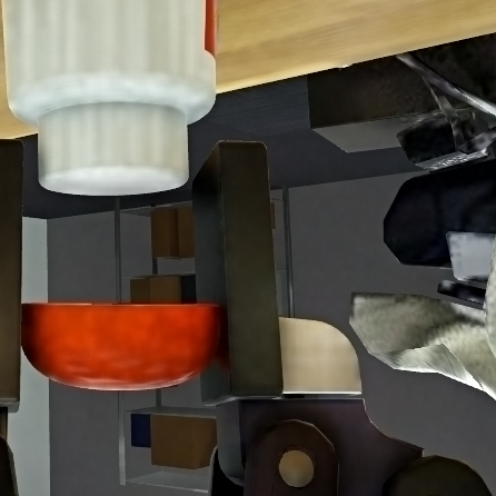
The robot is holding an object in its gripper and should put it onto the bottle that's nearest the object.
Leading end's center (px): x=119, y=303
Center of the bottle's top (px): x=113, y=185
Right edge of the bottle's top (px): x=189, y=183
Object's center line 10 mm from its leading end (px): x=119, y=372
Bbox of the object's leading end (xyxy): [17, 302, 221, 304]
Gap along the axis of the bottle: 17.2 mm
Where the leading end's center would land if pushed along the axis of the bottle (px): x=116, y=188
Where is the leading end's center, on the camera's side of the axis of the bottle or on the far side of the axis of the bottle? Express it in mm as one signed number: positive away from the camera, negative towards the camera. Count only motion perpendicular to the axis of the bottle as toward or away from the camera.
2.8
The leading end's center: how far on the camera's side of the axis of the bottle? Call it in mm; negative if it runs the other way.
-2.8
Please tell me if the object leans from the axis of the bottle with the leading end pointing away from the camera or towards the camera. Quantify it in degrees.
Towards, 2 deg
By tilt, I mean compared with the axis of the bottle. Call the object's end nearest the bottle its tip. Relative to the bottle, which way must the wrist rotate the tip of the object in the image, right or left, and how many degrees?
Left, 2 degrees
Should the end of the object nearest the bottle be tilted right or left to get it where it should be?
left
